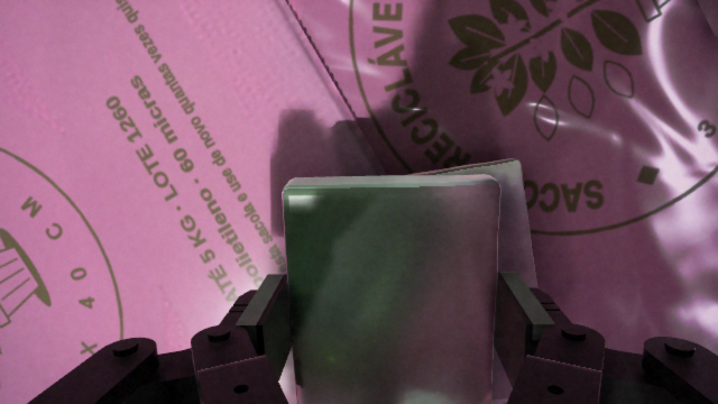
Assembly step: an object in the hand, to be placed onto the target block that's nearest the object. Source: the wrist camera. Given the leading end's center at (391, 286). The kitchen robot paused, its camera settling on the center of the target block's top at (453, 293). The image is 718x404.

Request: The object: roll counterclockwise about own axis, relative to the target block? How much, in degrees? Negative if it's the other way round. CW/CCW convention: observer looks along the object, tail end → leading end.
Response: -8

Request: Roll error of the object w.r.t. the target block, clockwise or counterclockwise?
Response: clockwise

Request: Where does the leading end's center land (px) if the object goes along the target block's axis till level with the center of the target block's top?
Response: (390, 280)

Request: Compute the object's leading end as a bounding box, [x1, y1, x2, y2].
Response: [288, 172, 491, 386]

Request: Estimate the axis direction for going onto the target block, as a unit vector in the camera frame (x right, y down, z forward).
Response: [0.05, -0.09, 0.99]

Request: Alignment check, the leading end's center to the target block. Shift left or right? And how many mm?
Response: right, 18.7 mm

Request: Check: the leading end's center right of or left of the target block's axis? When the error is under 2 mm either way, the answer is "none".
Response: left

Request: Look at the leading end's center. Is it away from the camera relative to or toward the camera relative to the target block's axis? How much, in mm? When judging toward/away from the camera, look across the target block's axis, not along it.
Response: toward, 9.5 mm

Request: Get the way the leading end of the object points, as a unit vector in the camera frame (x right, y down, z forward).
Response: [0.05, -0.25, 0.97]

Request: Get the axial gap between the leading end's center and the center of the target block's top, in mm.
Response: 8.0 mm

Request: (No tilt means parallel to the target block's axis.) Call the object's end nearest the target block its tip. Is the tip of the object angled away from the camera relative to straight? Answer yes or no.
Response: no

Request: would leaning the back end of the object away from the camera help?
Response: no

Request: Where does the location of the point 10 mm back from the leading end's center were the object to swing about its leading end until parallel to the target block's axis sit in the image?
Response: (391, 295)
